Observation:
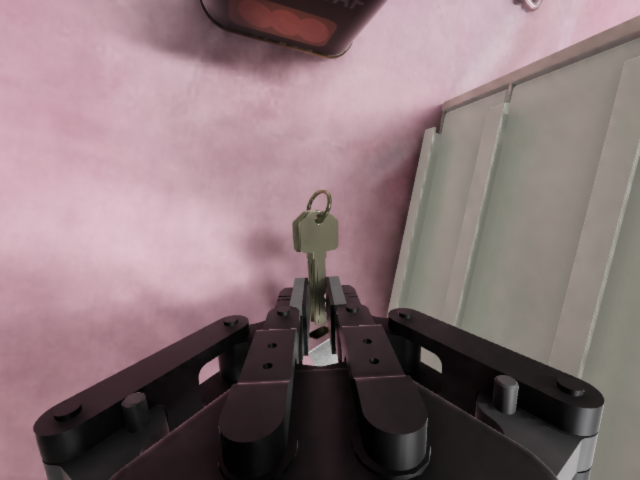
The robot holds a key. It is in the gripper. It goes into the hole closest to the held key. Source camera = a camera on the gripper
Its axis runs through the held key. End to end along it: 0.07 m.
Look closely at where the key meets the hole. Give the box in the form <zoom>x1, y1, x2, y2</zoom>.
<zoom>260, 260, 360, 360</zoom>
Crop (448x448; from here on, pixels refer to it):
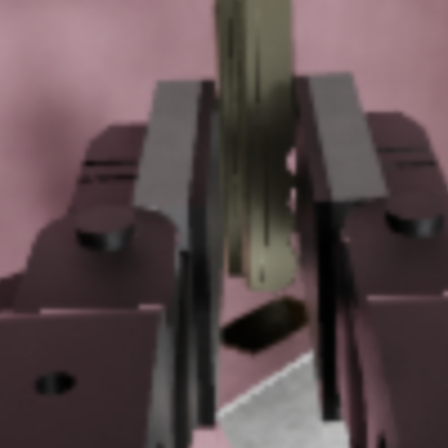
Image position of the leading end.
[258, 283]
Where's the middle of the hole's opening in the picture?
[266, 324]
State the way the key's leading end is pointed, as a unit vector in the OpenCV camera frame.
[0.02, 0.97, 0.23]
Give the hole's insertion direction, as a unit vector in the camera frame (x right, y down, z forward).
[0.36, 0.90, 0.23]
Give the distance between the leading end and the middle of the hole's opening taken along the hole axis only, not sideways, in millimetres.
4.3
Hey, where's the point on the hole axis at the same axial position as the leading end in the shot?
[252, 293]
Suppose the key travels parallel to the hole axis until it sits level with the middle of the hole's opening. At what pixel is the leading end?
[272, 314]
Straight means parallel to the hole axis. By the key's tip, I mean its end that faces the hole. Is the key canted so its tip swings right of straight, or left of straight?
Left
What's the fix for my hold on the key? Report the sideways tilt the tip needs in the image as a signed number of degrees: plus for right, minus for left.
20°
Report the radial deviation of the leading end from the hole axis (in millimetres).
1.9
